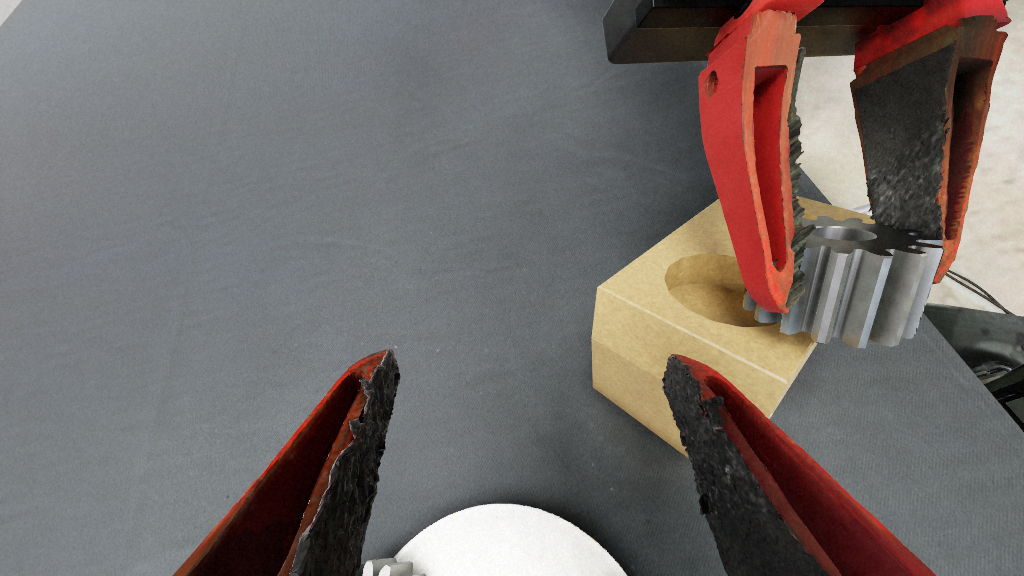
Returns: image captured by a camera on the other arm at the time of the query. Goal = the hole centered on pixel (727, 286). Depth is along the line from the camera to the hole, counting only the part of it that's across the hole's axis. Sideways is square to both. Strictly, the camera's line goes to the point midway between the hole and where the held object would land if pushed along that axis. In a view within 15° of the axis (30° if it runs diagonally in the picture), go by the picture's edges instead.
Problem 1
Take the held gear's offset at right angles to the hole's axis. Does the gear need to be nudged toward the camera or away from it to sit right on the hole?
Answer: Away from it
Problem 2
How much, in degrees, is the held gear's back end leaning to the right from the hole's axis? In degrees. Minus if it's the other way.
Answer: -10
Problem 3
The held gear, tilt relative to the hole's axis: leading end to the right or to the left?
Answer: Right
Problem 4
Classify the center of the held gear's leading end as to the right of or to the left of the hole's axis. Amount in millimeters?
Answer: 27.6 mm right
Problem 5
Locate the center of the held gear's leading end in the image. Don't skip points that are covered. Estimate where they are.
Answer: [820, 313]
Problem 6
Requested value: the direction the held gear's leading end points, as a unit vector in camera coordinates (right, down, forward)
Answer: [0.05, 0.92, 0.38]
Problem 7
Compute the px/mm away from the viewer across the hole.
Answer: 1.6
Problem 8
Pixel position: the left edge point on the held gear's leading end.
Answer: [742, 299]
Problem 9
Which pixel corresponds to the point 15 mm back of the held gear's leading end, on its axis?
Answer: [832, 266]
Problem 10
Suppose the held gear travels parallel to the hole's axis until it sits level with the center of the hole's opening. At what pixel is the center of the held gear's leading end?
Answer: [809, 333]
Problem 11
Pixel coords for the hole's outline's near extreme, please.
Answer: [708, 319]
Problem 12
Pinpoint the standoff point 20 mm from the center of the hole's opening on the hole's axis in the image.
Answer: [743, 238]
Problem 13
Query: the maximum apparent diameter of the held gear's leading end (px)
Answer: 174
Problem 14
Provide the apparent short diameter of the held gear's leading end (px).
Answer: 54
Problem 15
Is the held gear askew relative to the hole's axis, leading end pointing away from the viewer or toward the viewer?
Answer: Toward
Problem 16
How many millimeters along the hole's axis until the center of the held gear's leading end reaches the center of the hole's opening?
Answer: 8.5 mm
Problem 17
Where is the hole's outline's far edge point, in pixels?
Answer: [743, 258]
